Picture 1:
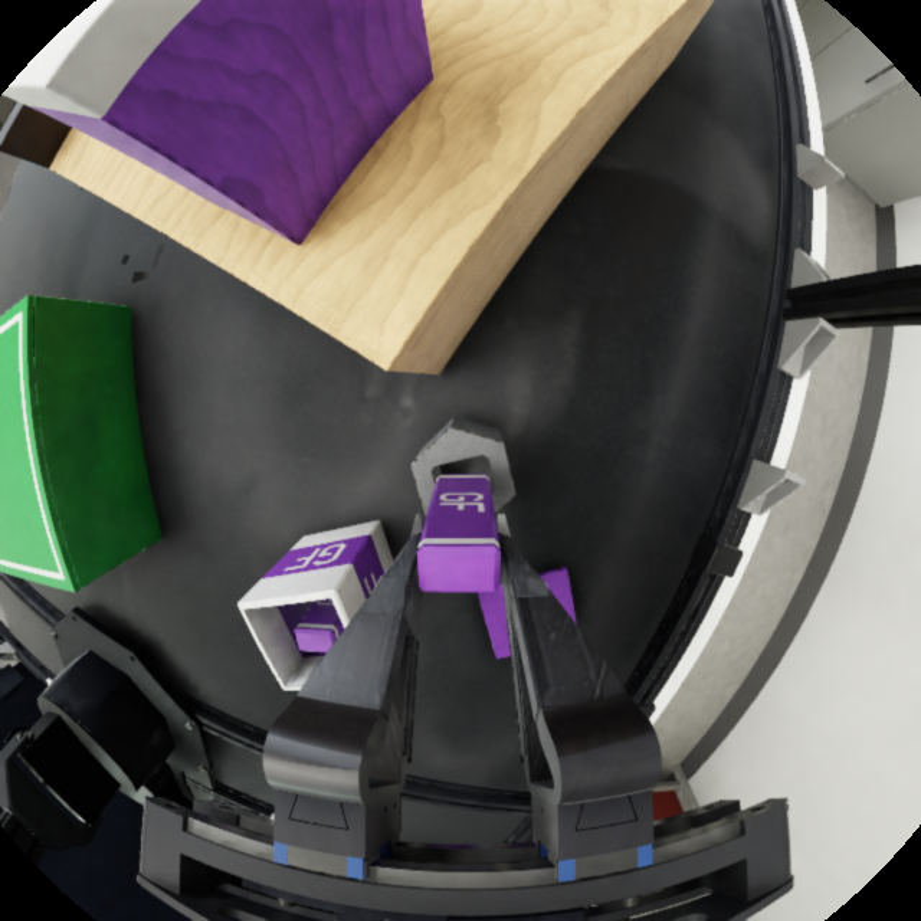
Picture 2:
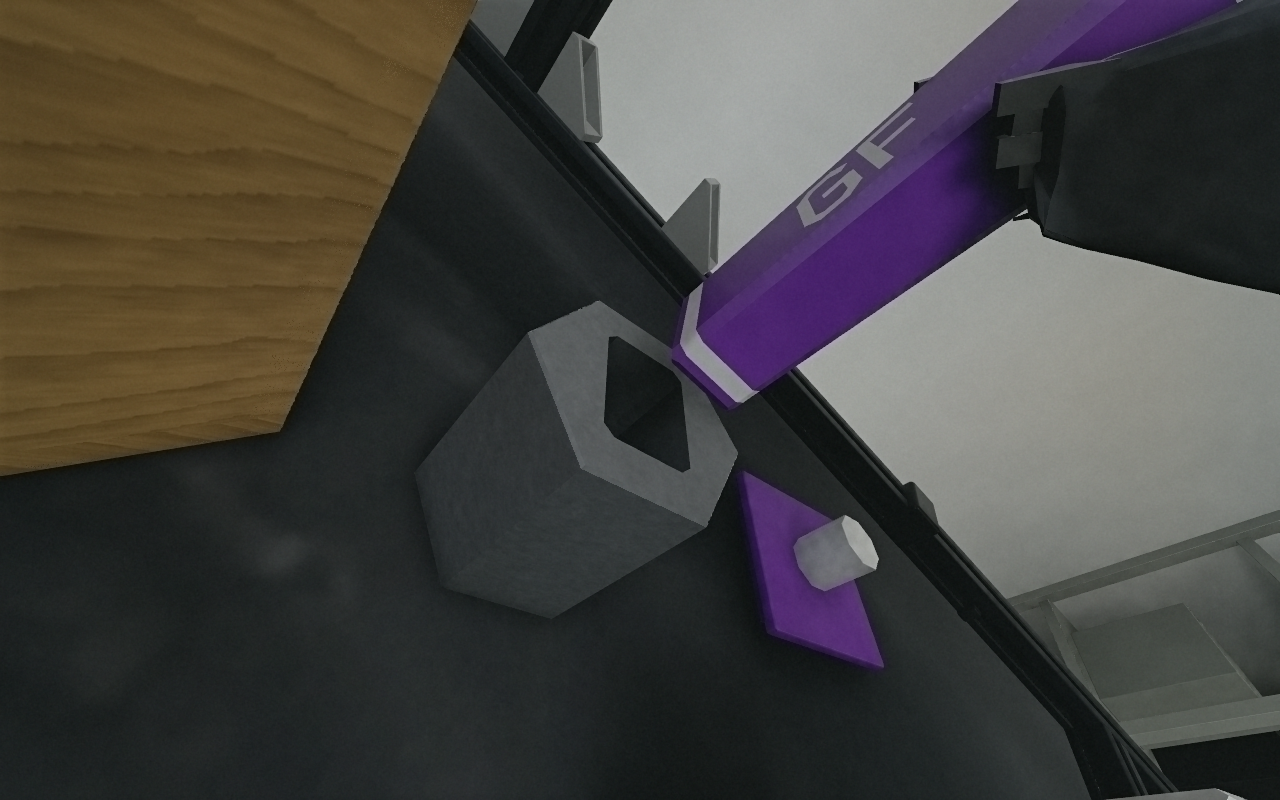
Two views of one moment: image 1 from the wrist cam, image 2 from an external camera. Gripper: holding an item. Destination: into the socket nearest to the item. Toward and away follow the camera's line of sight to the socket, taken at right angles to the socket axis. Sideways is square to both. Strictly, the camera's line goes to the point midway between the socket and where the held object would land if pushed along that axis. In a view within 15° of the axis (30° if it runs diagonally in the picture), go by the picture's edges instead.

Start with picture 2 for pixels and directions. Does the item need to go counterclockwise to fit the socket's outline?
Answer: Yes
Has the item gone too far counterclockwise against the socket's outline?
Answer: No
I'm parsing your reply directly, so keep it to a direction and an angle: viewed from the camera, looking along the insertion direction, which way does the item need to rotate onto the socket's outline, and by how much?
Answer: counterclockwise 13°
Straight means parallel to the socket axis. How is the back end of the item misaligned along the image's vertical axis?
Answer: Tilted down
